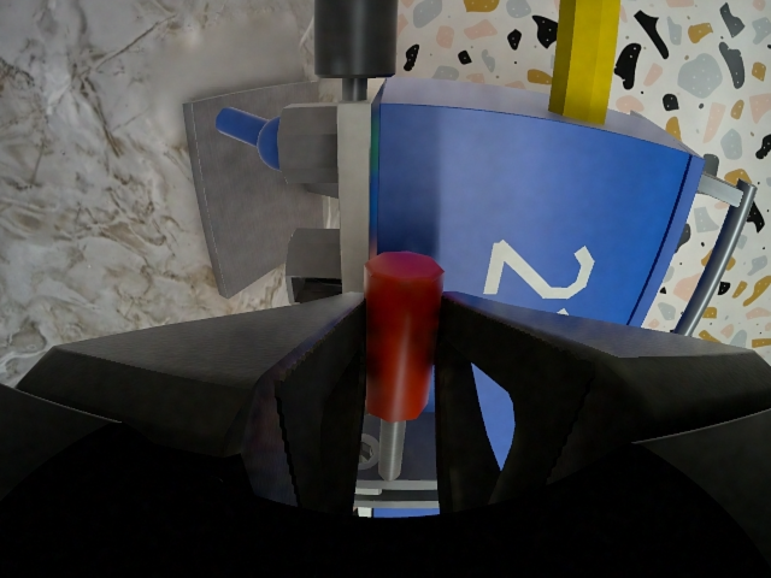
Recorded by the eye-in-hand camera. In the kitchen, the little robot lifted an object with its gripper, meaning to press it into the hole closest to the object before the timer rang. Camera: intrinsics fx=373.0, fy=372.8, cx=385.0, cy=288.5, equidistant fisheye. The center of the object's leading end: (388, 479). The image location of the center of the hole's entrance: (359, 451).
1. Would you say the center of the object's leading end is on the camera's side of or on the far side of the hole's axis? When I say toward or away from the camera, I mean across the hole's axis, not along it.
Camera's side
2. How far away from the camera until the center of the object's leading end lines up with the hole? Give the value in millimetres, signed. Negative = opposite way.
15
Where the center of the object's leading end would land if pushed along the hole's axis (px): (388, 487)
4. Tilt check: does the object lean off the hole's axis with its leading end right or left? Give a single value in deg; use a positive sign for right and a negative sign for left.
-1
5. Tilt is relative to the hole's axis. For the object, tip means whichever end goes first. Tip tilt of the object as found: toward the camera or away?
As found, the tip is tilted 9° toward the camera.
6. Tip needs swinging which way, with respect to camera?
Away from the camera.
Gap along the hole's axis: 7 mm
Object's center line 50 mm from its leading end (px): (397, 362)
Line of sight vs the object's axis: 35°
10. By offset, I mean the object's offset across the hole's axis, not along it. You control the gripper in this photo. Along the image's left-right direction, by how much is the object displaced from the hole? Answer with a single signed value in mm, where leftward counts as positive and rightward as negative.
-10 mm
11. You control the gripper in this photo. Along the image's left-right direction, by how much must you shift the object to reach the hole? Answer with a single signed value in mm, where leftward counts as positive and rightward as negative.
+10 mm
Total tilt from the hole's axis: 9°
